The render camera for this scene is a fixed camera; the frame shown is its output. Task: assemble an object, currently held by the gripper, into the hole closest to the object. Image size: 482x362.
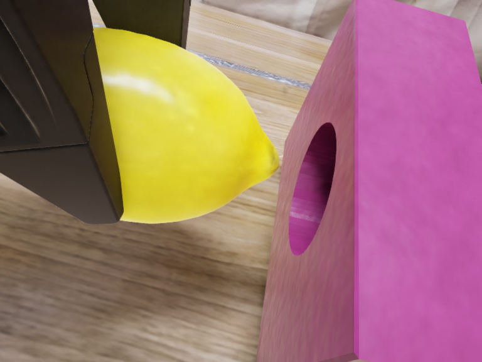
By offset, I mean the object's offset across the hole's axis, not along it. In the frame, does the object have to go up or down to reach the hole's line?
It has to go down in the frame.

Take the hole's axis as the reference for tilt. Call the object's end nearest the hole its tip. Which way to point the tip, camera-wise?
Away from the camera.

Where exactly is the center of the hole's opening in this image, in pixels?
(309, 188)

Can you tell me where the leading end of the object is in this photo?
(279, 165)

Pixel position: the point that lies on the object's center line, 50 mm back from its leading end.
(128, 128)

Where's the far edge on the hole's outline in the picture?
(295, 183)

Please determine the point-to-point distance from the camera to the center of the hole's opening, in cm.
12.5 cm

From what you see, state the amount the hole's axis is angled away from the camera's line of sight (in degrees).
76 deg

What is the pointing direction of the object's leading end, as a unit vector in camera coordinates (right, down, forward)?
[0.97, 0.23, 0.03]

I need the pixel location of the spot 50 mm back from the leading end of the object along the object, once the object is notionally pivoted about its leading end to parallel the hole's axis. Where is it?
(126, 127)

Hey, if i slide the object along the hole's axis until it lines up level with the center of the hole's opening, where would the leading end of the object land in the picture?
(313, 173)
